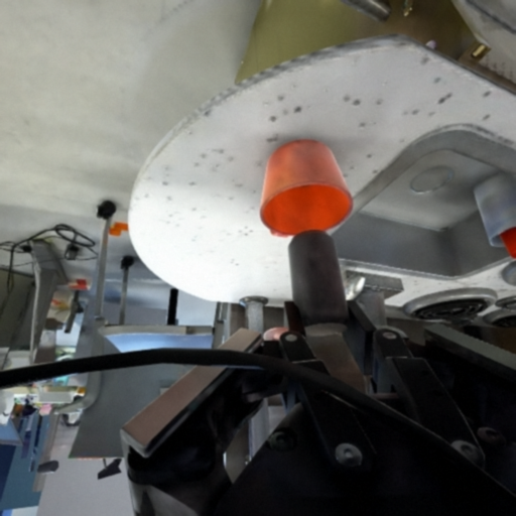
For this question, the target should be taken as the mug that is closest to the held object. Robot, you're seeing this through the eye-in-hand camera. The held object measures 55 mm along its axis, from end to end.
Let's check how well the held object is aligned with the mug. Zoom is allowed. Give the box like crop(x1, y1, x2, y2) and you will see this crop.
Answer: crop(190, 120, 400, 330)
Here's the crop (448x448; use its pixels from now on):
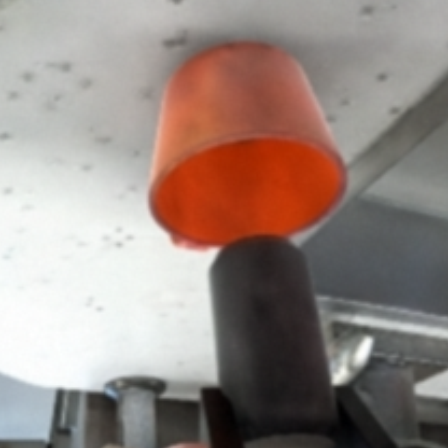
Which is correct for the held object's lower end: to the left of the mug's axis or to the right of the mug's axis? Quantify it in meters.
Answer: Right, 0.001 m
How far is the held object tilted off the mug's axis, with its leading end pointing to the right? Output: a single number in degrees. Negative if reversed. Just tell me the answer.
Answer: -1
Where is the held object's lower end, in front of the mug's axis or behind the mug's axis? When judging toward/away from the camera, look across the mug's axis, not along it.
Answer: Behind
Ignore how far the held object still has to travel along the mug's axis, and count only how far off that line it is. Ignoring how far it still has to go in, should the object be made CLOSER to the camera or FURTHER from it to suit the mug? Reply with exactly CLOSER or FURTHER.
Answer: CLOSER
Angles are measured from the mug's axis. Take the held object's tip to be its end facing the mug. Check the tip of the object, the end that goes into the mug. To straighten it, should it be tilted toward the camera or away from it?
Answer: Toward the camera
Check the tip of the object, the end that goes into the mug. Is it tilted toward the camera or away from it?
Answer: Away from it
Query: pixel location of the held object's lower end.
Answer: (256, 258)
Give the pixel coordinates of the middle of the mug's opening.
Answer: (246, 199)
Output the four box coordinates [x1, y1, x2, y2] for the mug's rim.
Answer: [156, 139, 339, 246]
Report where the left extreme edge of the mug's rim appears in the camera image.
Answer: (157, 212)
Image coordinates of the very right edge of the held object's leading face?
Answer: (300, 252)
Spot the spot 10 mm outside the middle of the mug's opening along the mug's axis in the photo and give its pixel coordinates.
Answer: (250, 228)
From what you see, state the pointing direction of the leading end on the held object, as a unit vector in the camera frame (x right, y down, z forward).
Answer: [-0.03, -0.87, 0.50]
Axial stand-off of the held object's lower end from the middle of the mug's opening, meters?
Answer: 0.018 m
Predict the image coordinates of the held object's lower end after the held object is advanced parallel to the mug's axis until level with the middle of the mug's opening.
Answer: (249, 205)
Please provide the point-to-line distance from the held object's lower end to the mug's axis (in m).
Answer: 0.003 m
